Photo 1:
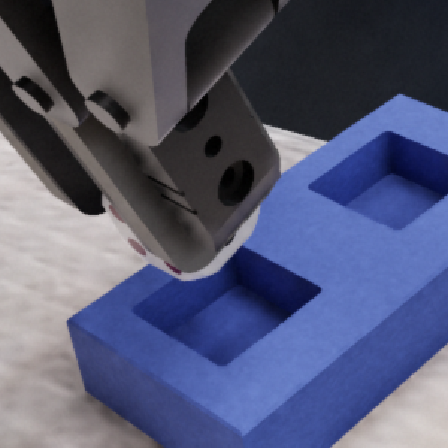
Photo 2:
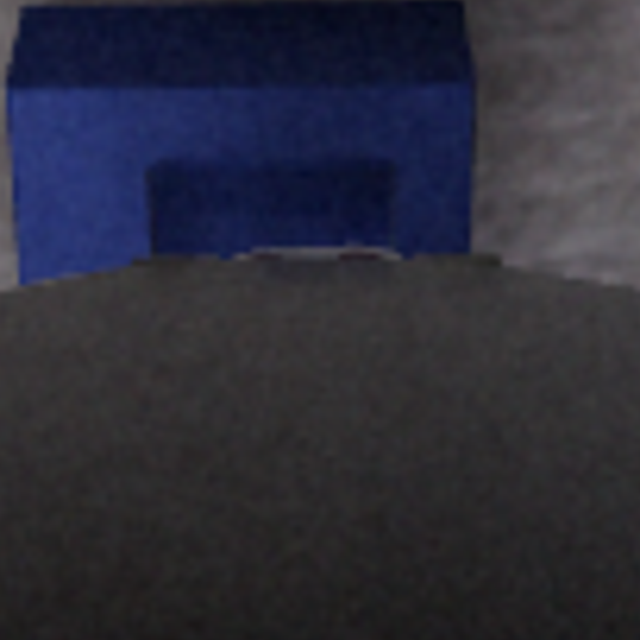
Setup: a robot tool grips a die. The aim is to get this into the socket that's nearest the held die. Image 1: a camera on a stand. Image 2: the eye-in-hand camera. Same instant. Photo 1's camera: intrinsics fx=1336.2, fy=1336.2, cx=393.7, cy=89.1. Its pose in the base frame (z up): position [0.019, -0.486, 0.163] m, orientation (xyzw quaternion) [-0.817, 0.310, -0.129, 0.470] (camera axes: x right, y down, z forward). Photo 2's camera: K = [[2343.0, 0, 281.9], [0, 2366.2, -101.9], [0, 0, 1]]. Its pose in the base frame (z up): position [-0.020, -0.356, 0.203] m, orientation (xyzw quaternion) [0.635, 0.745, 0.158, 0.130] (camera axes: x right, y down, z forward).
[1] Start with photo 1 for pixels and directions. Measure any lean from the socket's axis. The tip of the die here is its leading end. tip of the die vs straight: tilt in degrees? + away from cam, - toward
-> +8.7°

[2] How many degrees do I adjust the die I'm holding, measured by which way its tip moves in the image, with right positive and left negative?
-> -11.6°

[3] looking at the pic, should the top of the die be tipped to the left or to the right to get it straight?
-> right

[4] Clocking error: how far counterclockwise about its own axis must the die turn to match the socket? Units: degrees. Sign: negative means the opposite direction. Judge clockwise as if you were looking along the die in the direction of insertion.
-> -1.7

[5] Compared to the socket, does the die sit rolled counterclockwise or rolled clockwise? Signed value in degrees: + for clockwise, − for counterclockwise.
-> -1.7

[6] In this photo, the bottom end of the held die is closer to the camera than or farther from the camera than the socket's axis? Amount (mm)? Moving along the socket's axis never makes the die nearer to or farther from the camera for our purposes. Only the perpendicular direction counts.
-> 3 mm farther

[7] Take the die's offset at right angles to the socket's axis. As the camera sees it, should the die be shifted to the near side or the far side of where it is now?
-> the near side
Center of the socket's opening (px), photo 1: (226, 299)
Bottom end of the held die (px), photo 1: (199, 236)
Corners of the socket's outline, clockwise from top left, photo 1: (128, 310), (230, 238), (325, 289), (222, 368)
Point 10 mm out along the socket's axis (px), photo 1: (217, 249)
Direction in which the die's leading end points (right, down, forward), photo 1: [0.24, 0.71, 0.66]
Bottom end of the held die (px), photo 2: (314, 337)
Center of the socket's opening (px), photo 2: (273, 267)
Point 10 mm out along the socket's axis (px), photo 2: (273, 332)
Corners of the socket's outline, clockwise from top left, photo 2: (145, 160), (397, 156), (396, 370), (154, 374)
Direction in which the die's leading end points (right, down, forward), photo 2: [0.00, -0.16, 0.99]
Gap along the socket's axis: 11 mm
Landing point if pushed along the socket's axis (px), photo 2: (312, 264)
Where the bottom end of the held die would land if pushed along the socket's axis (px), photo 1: (210, 292)

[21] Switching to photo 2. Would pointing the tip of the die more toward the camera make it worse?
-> No

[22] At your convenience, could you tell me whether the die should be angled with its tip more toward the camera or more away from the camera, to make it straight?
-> Toward
